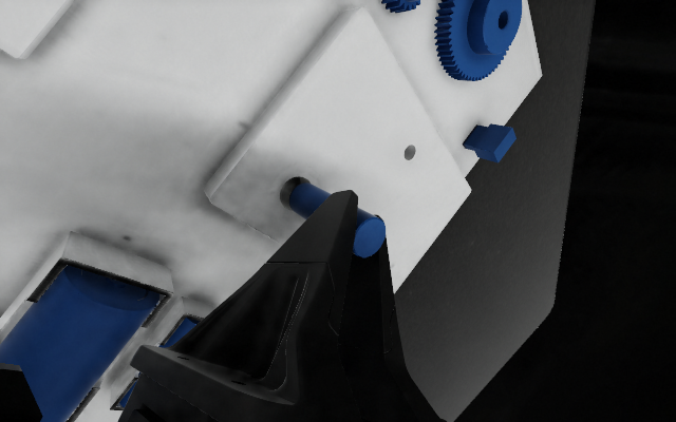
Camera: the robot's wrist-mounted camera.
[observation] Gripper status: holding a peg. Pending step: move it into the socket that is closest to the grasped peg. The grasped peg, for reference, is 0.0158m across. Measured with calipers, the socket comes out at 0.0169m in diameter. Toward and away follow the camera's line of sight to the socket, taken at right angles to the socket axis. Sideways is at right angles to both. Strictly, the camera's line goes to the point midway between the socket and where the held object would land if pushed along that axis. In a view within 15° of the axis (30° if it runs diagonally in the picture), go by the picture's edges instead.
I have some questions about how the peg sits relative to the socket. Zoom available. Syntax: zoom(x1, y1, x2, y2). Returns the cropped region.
zoom(260, 120, 410, 270)
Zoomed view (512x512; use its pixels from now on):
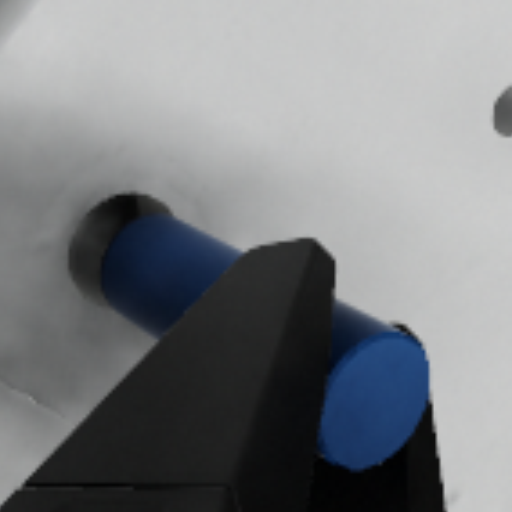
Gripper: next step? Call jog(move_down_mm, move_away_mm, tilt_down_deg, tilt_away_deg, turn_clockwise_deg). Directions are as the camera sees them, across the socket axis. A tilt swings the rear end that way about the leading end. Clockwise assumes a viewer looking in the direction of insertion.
jog(0.4, -3.3, 4, 0, 0)
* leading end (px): [148, 266]
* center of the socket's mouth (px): [126, 251]
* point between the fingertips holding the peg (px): [326, 288]
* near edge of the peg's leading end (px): [110, 236]
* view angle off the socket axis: 32.2 deg
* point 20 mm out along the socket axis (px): [193, 304]
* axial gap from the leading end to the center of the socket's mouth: 2 mm
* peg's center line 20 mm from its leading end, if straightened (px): [218, 320]
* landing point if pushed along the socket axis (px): [143, 262]
